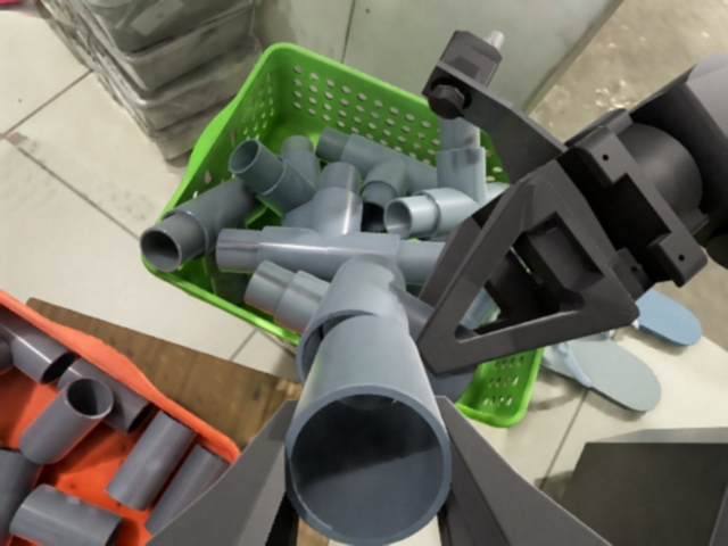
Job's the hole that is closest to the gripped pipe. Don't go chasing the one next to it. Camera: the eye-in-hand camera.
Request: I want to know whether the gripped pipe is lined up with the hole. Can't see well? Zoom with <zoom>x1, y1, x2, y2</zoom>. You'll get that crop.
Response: <zoom>180, 186, 540, 546</zoom>
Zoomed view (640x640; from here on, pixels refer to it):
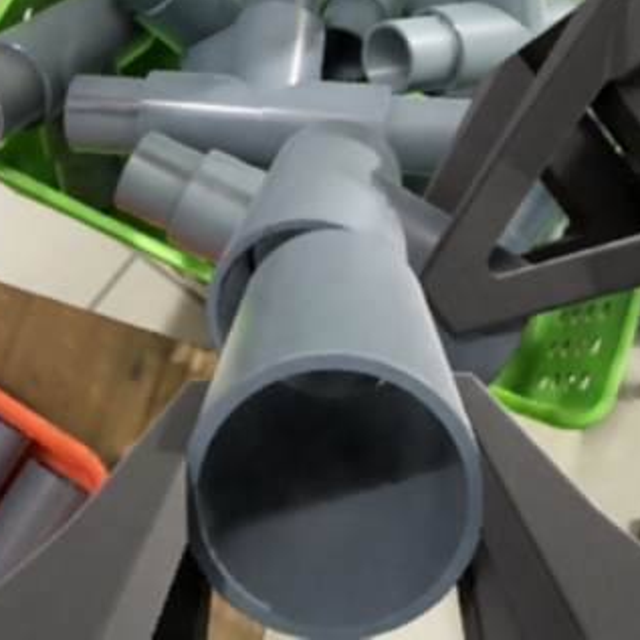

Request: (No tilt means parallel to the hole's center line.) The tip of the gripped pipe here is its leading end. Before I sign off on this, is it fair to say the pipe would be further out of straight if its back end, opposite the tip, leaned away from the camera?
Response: No

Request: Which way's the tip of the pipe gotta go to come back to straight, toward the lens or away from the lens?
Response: Toward

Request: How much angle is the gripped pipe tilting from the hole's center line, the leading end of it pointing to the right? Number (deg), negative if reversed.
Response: -2.2

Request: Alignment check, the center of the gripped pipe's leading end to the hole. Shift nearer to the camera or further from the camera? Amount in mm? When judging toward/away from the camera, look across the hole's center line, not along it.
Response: 6.6 mm further

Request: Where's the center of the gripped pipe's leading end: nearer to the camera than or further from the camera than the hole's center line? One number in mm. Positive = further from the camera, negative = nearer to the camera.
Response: -6.6

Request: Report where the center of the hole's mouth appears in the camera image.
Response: (307, 315)

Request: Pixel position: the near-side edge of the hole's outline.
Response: (322, 231)

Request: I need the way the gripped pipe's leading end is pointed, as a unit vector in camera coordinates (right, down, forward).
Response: [0.01, -0.12, 0.99]

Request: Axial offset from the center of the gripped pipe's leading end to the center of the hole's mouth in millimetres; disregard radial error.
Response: 14.3 mm

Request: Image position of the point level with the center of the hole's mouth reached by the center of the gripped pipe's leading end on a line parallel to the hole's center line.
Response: (338, 287)

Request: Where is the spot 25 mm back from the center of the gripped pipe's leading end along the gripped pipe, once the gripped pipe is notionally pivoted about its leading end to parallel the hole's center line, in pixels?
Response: (322, 396)
